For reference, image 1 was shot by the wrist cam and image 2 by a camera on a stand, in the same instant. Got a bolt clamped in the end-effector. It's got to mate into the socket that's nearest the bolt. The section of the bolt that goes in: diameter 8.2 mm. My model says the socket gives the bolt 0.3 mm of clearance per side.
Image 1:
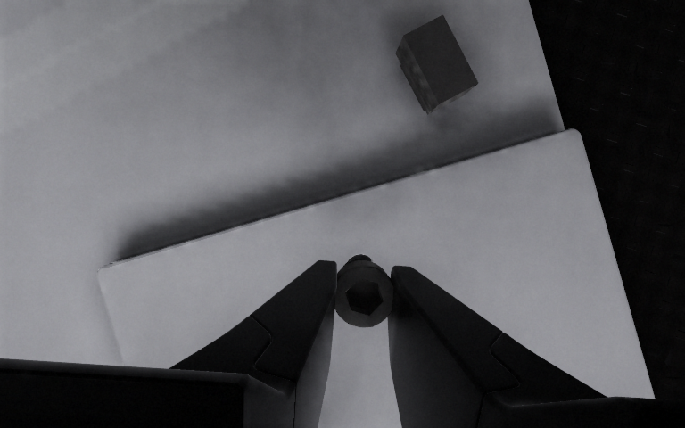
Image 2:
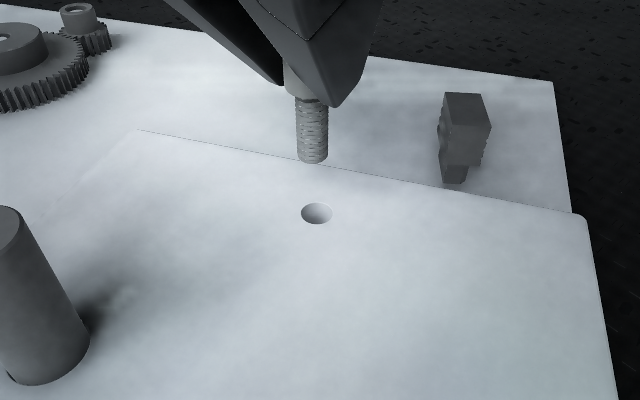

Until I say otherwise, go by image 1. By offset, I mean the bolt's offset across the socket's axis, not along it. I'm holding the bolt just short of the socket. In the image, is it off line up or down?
up
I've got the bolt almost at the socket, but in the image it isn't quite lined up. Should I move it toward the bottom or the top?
bottom
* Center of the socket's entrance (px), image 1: (360, 269)
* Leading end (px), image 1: (356, 274)
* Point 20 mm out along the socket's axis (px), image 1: (365, 279)
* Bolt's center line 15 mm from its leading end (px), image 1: (360, 285)
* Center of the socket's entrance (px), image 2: (316, 212)
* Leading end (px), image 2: (312, 154)
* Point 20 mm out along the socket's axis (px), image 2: (317, 157)
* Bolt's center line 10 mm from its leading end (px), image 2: (312, 122)
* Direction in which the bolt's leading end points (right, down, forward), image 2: [0.00, 0.73, 0.68]
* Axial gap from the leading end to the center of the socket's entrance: 0.019 m
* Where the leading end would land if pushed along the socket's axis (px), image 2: (312, 207)
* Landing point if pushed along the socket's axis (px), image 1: (352, 265)
